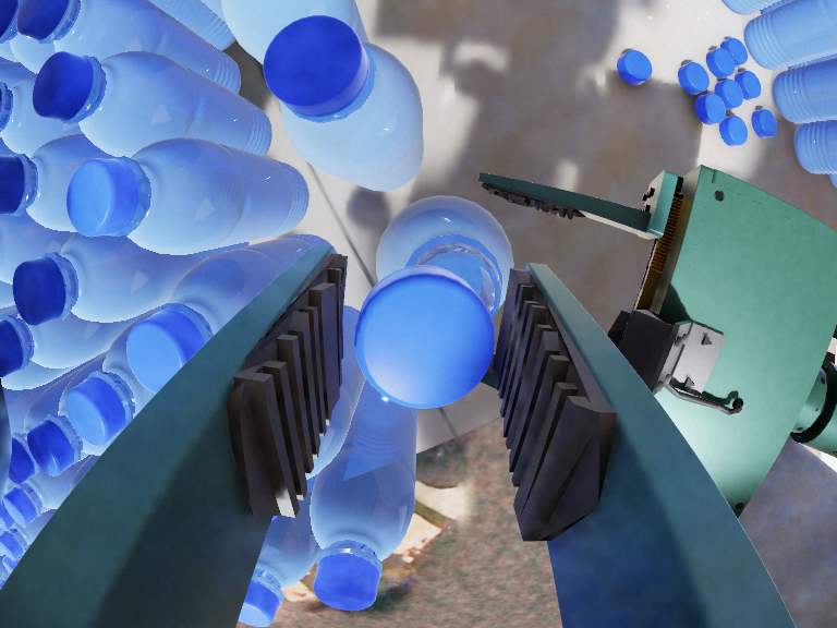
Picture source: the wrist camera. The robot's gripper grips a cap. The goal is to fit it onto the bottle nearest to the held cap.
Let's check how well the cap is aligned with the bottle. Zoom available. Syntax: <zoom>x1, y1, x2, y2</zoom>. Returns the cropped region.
<zoom>290, 150, 570, 430</zoom>
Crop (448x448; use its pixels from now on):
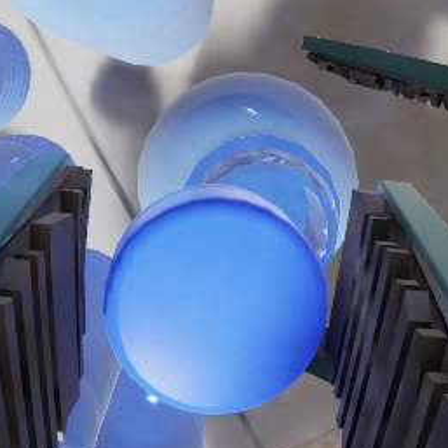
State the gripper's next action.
Swing the cap's back end 4° left and 3° toward the bottom of the picture, pivoting on its leading end. Shift the cap 9.1 mm right and 4.0 mm toward the top of the picture. Then slide it straight on.
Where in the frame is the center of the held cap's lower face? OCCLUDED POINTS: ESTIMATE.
(211, 286)
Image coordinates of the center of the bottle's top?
(266, 234)
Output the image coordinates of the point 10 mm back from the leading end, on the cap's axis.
(216, 306)
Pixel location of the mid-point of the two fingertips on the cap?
(216, 260)
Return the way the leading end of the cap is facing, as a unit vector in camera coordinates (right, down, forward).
[-0.05, -0.21, 0.98]
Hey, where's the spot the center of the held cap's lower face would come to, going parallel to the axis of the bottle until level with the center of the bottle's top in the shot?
(212, 257)
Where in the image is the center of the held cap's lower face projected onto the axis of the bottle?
(276, 260)
